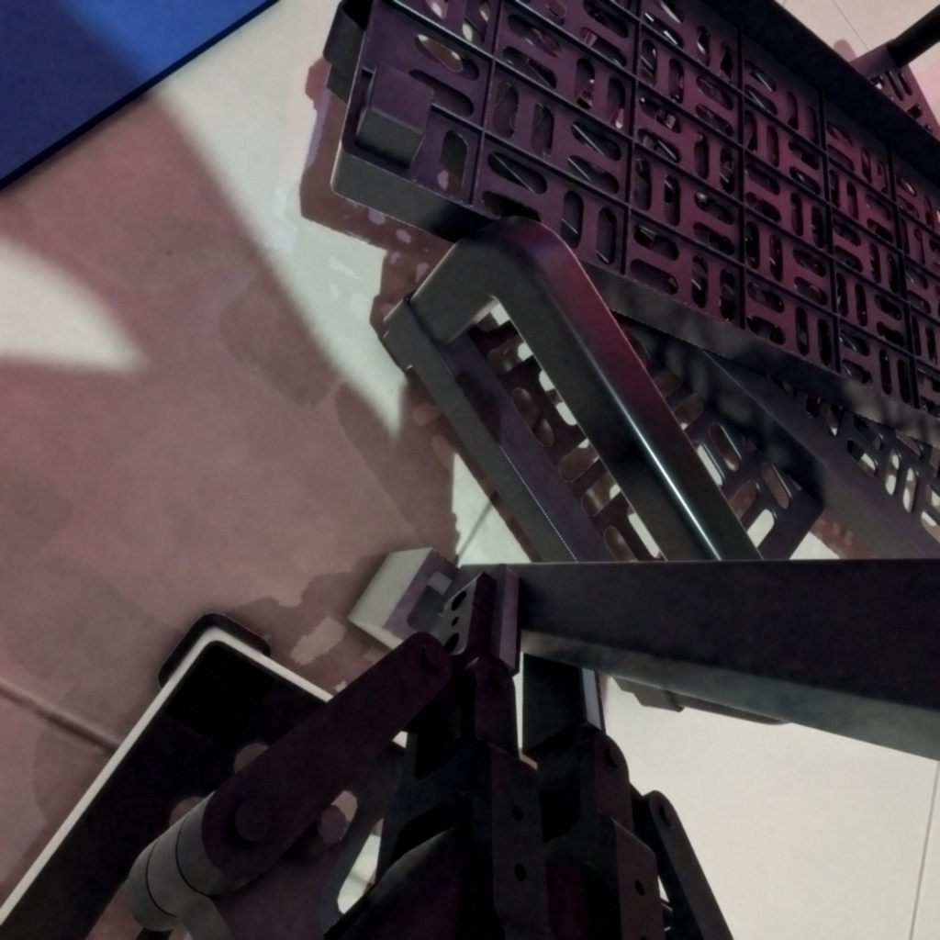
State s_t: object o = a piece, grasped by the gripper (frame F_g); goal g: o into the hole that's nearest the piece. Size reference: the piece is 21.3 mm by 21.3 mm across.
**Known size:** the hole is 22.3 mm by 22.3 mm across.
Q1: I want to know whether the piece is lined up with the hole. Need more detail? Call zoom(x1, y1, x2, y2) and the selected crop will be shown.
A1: zoom(310, 460, 610, 760)
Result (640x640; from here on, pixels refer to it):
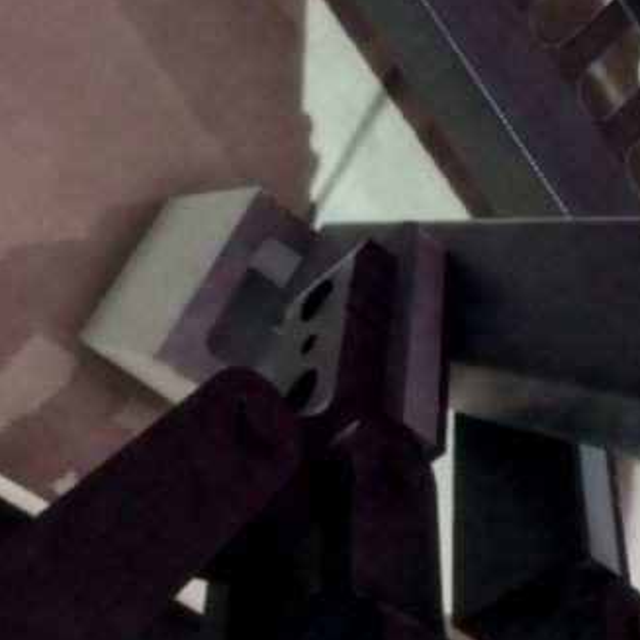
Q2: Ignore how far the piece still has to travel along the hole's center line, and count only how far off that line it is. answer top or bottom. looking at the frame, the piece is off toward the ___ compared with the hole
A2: top
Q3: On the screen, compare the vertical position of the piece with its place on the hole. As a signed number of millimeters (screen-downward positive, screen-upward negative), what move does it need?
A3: +4.7 mm
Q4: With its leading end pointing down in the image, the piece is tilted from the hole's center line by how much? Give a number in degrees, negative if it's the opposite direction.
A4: -1
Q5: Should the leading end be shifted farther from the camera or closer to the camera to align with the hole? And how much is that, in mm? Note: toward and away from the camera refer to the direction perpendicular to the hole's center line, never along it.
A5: 9.1 mm closer
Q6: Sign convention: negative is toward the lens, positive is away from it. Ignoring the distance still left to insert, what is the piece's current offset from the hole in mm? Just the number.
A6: 9.1
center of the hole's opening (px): [285, 324]
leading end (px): [341, 302]
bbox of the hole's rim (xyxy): [199, 232, 364, 416]
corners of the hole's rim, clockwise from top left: [268, 232], [364, 303], [301, 416], [199, 346]
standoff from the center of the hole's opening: 2.3 mm
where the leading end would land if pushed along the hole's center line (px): [335, 301]
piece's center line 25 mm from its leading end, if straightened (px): [411, 308]
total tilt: 1°
